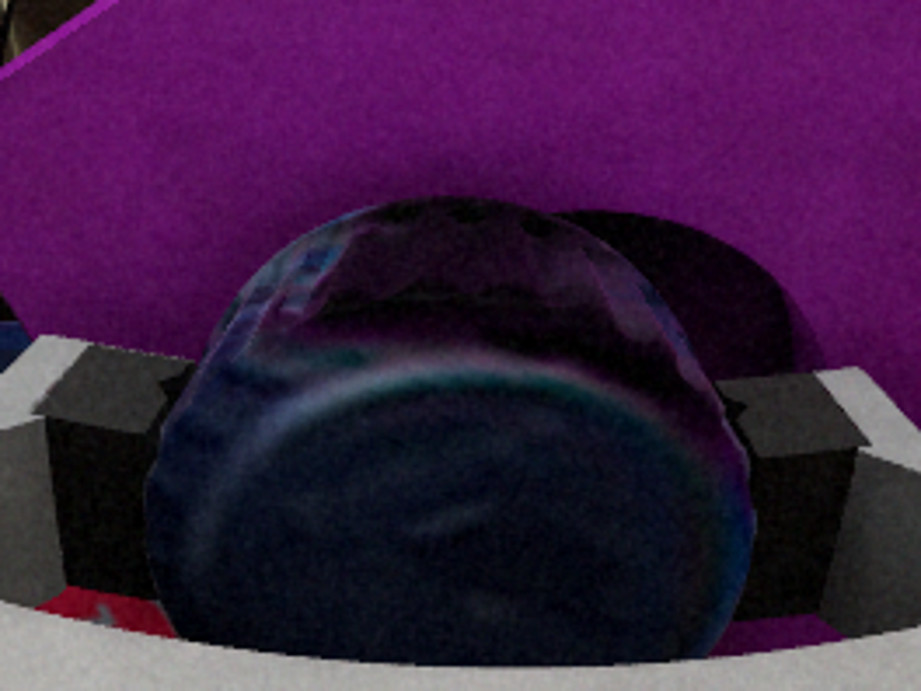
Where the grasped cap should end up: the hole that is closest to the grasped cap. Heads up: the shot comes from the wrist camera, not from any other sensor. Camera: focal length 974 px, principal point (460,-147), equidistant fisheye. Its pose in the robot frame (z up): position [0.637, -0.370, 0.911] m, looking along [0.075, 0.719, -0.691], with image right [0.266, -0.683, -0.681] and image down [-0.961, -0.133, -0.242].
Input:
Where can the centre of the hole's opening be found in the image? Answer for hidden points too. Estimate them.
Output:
(581,446)

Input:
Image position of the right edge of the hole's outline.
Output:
(829,434)

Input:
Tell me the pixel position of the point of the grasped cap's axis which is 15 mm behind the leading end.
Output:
(449,505)

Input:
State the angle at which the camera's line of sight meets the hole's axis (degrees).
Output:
29

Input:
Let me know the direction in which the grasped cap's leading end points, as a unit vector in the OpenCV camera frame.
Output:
[-0.01, 0.16, 0.99]

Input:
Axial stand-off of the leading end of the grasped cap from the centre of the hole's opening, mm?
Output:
3 mm

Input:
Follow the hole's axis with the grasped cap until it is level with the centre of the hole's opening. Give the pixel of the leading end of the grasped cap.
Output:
(451,418)

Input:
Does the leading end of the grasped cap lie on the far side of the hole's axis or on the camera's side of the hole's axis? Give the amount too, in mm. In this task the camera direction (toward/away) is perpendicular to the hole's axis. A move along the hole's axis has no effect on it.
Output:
3 mm to the camera's side

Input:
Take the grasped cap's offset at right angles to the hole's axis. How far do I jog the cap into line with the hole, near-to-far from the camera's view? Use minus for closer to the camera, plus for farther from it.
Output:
+3 mm

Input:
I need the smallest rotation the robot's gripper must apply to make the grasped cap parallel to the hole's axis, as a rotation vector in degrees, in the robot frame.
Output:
[-4, -4, -3]

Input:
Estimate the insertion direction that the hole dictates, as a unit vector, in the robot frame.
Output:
[0.00, 0.65, -0.76]

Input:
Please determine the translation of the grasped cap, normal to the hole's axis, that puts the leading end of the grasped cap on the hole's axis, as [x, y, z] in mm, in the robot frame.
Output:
[0.3, -10.0, -8.6]

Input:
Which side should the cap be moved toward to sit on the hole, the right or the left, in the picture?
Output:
right

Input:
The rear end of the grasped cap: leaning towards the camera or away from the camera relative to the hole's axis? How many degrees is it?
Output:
4 degrees towards

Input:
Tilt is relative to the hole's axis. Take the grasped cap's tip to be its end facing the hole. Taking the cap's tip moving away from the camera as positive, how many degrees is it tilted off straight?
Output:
4°

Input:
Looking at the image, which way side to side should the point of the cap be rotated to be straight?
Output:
Right

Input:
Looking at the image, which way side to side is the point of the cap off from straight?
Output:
Left
